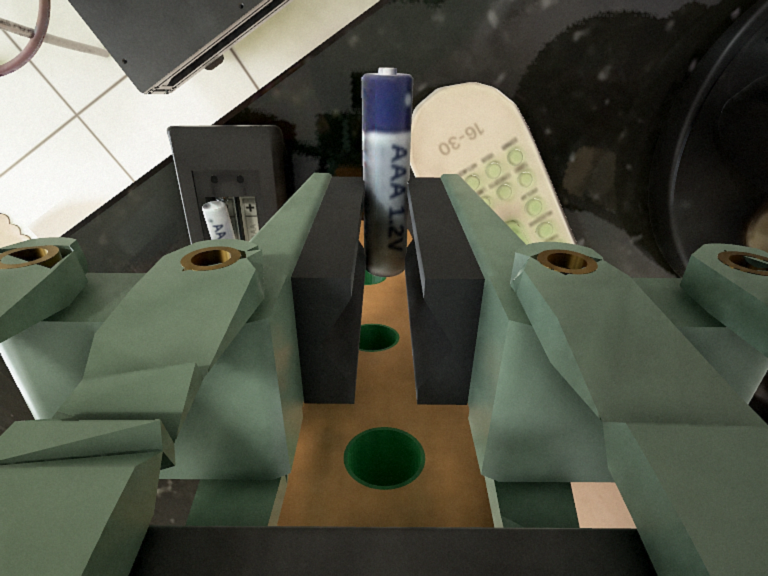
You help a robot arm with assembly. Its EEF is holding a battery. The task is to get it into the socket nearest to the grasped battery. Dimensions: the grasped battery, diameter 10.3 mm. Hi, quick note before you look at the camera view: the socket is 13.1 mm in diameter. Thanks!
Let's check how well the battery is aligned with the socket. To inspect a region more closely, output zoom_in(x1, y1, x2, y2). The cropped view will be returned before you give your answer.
zoom_in(200, 100, 490, 390)
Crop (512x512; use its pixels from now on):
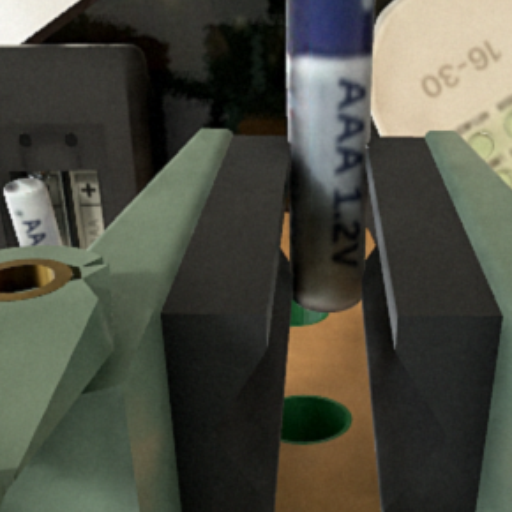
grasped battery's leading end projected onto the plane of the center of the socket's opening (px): (325, 416)
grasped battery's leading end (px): (326, 299)
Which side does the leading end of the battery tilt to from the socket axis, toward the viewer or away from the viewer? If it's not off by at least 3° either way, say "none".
away
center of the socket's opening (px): (303, 418)
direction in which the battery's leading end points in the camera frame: [-0.01, 0.87, 0.49]
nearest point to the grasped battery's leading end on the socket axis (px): (303, 300)
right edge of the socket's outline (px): (347, 418)
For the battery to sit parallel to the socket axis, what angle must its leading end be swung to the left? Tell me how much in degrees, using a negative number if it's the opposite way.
0
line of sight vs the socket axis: 59°
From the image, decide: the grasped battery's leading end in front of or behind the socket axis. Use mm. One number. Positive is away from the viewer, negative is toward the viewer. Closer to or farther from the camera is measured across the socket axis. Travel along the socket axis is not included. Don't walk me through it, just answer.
0.4
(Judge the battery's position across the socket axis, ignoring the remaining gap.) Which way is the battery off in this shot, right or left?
It's off to the right.
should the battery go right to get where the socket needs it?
no
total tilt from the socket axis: 5°
